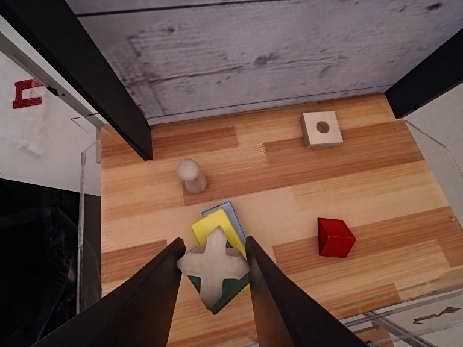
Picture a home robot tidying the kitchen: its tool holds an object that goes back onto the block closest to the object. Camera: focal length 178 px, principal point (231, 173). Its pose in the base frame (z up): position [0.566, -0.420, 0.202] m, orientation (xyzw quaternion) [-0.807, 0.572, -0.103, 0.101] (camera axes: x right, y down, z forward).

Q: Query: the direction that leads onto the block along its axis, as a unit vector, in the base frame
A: [0.00, 0.00, -1.00]
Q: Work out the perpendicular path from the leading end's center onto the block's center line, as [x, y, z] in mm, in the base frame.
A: [-8.9, -5.4, 0.0]
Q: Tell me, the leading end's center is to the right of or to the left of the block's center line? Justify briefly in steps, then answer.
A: Leading end at (215, 255), block at (219, 274)
Gap along the axis ≈ 0.9 mm
Pushed straight on, it lands at (215, 254)
Its miss has a component of 3.9 px to the left
Scale that way ≈ 1.76 px/mm
Offset = 3.9 / 1.76 = 2.2 mm
So: Left
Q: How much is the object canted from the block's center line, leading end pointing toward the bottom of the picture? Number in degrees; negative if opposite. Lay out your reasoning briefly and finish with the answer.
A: Leading end at (215, 255)
20 mm back along its center line: (214, 263)
If it were straight, that would be at (214, 261)
The difference has a component of 1.3 px toward the bottom of the picture
At about 2.36 px/mm, that's 1.3 / 2.36 = 0.6 mm
Its rear end leans asin(0.6 / 20) = 2° that way, so its leading end points toward the top of the picture
So: -2
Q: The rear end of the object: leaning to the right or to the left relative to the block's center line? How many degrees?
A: Left, 1°
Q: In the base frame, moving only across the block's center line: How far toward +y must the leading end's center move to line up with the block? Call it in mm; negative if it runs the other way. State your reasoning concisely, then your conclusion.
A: Move to the right ≈ 2.2 mm, along [0.32, -0.95, 0.00]
Move toward the bottom of the picture ≈ 10.2 mm, along [-0.95, -0.32, 0.00]
y: 2.2 × -0.95 + 10.2 × -0.32 = -5.4 mm
So: -5.4
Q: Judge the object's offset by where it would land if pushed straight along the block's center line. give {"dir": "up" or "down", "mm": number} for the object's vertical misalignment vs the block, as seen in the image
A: {"dir": "up", "mm": 10.2}
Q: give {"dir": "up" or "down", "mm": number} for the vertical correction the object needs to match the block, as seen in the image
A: {"dir": "down", "mm": 10.2}
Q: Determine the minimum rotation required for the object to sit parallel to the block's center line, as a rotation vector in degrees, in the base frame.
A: [0, 2, 0]
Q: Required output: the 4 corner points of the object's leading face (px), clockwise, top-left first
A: (185, 253), (219, 223), (245, 256), (211, 288)
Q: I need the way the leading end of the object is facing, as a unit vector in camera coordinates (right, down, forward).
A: [-0.04, 0.25, 0.97]
